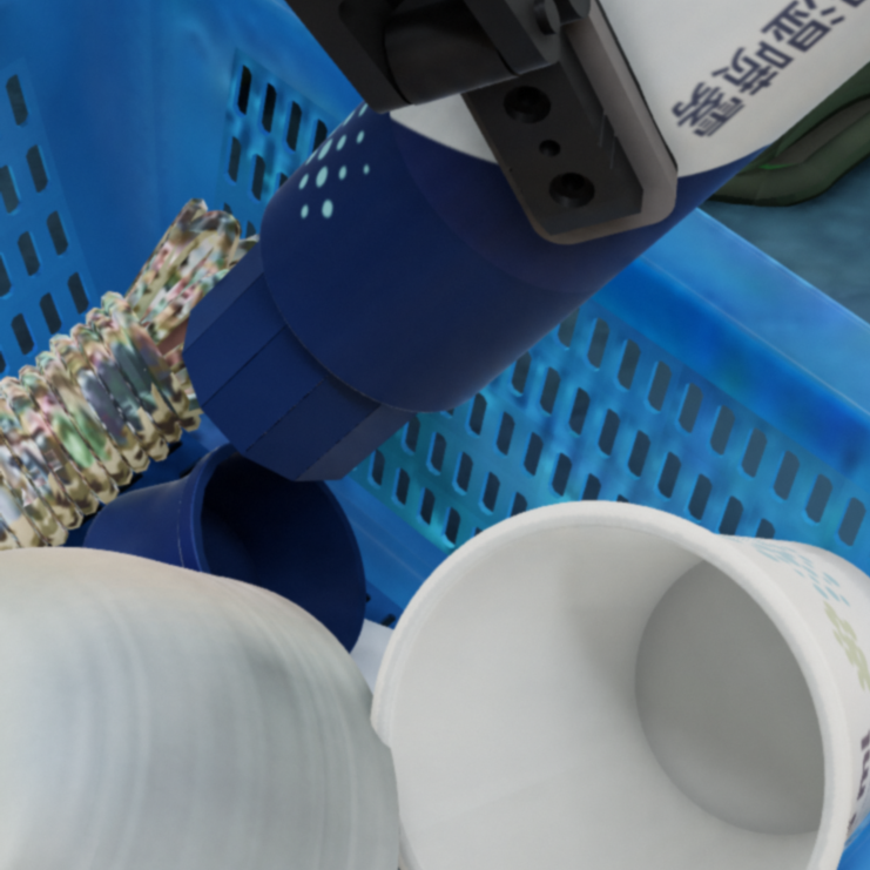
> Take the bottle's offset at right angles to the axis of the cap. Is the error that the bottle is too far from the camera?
No
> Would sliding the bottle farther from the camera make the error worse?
No
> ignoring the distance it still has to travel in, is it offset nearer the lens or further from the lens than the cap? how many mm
nearer the lens, 10.4 mm
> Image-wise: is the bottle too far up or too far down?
Too far up
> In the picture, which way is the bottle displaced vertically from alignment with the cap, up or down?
Up
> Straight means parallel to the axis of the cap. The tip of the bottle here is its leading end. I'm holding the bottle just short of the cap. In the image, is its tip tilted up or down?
Down
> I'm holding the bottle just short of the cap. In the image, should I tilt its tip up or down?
Up
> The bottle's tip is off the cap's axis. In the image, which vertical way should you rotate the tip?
Up
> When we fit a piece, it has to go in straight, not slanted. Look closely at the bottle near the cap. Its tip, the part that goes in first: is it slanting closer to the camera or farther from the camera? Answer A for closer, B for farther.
B
